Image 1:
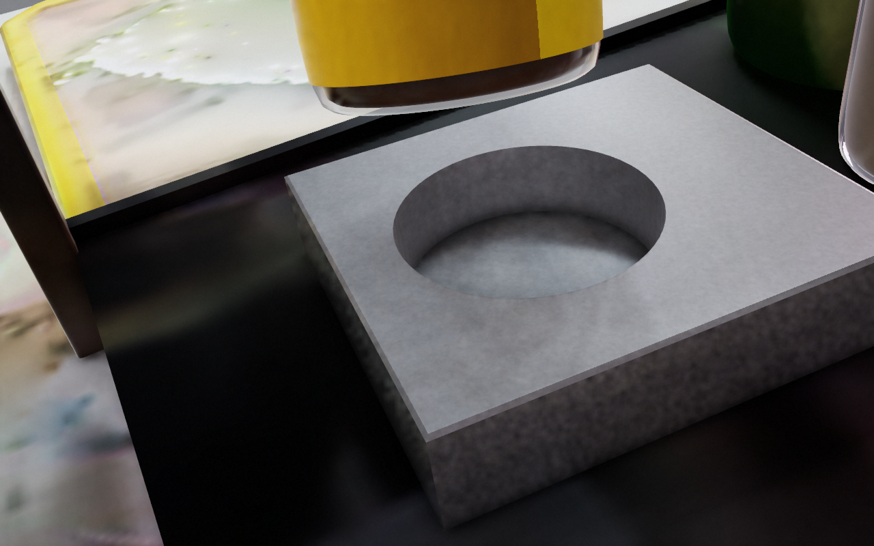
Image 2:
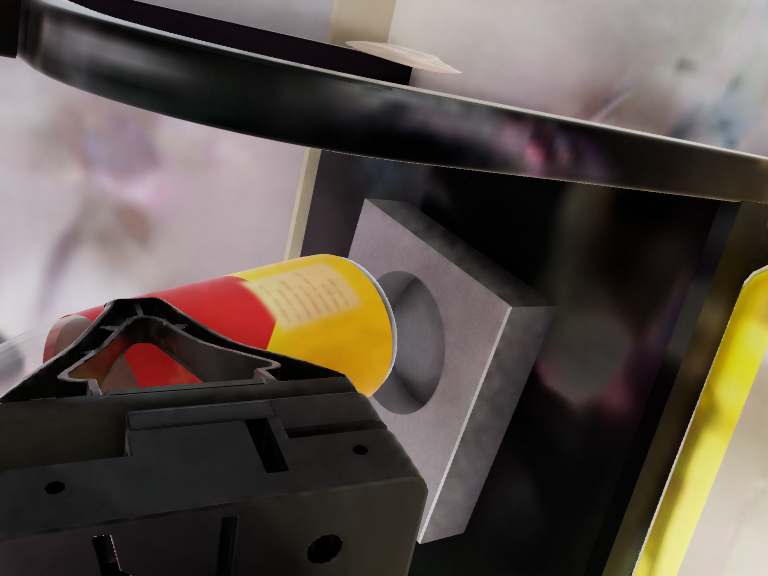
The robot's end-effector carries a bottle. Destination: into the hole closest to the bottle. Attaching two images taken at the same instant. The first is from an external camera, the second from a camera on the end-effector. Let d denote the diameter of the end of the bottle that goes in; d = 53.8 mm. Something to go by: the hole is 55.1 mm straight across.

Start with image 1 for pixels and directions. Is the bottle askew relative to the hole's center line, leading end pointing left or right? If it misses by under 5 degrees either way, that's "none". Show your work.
Leading end at x=458, y=88
10 mm back along its center line: x=450, y=31
If it were straight, that would be at x=452, y=35
The difference has a component of 1.6 px left
At about 5.65 px/mm, that's 1.6 / 5.65 = 0.3 mm
Its rear end leans asin(0.3 / 10) = 2° that way, so its leading end points right
So: none
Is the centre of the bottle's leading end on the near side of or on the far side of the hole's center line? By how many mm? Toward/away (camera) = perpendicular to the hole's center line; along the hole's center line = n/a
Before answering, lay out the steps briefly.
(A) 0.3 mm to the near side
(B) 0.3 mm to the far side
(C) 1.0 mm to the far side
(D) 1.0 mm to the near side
Image 1: leading end at x=458, y=88, hole at x=526, y=212
Image 2: leading end at x=344, y=325, hole at x=397, y=342
Let g be the gap along the axis, d the offset away from image 1's camera, and s the offset to the right in image 1
s ≈ -10.5 mm
In image 1 it looks 23.7 mm out along the axis: 0.83 g + 0.55 d + 0.02 s = 23.7
In image 2 it looks 18.4 mm out along the axis: 0.79 g - 0.35 d + 0.5 s = 18.4
Solving: g = 29.5 mm, d = -1.0 mm
So: D
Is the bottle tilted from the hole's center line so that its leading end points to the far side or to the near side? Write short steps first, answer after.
If it were straight, the bottle would be seen about 65° from end-on
It's seen about 82° from end-on
Its rear end leans 82 - 65 = 17° to the far side, so its leading end points to the near side
So: Near side
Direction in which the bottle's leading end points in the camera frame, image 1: [0.15, 0.93, 0.34]
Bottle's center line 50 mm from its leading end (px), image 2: x=232, y=364
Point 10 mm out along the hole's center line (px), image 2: x=376, y=343
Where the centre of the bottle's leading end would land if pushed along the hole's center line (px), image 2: x=409, y=323
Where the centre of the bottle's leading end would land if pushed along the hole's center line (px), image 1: x=475, y=221
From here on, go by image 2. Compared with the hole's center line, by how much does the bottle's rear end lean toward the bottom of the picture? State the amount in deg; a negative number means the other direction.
13
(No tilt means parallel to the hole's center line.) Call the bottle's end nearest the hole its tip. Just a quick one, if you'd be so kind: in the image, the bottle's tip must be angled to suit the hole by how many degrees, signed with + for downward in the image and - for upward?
+13°
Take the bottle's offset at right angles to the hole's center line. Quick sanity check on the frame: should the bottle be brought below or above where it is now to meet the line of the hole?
Below
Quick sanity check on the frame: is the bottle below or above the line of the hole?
Above
